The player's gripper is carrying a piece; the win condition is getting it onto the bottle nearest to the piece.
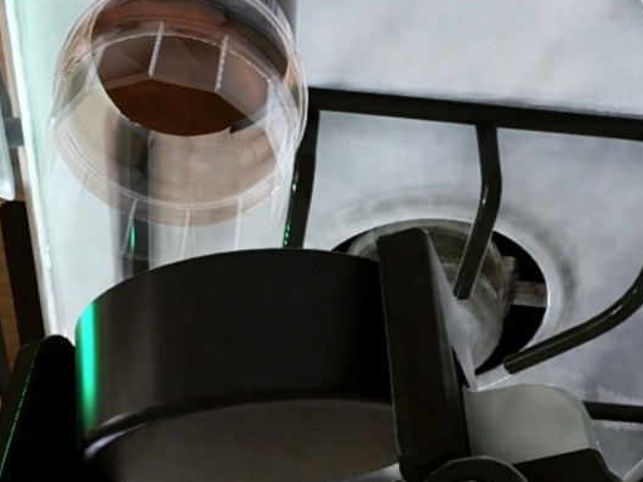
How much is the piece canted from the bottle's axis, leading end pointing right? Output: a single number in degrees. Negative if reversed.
-11
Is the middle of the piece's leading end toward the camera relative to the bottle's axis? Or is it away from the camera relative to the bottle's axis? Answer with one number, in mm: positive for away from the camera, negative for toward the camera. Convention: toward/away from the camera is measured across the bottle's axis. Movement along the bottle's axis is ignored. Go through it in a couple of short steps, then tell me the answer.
Leading end at (251, 327), bottle at (165, 178)
Gap along the axis ≈ 36.9 mm
Pushed straight on, it lands at (264, 166)
Its miss has a component of 26.5 px toward the camera
Scale that way ≈ 4.43 px/mm
Offset = 26.5 / 4.43 = 6.0 mm
Final answer: -6.0
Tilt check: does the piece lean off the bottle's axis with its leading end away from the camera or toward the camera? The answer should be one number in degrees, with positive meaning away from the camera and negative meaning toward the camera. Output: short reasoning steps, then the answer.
If it were straight, the piece would be seen about 49° from end-on
It's seen about 67° from end-on
Its rear end leans 67 - 49 = 18° away from the camera, so its leading end points toward the camera
Final answer: -18
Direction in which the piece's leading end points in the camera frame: [-0.11, -0.89, 0.45]
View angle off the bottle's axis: 41 deg
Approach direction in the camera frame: [0.02, -0.70, 0.71]
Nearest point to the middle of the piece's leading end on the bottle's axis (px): (134, 338)
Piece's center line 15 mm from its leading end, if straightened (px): (244, 411)
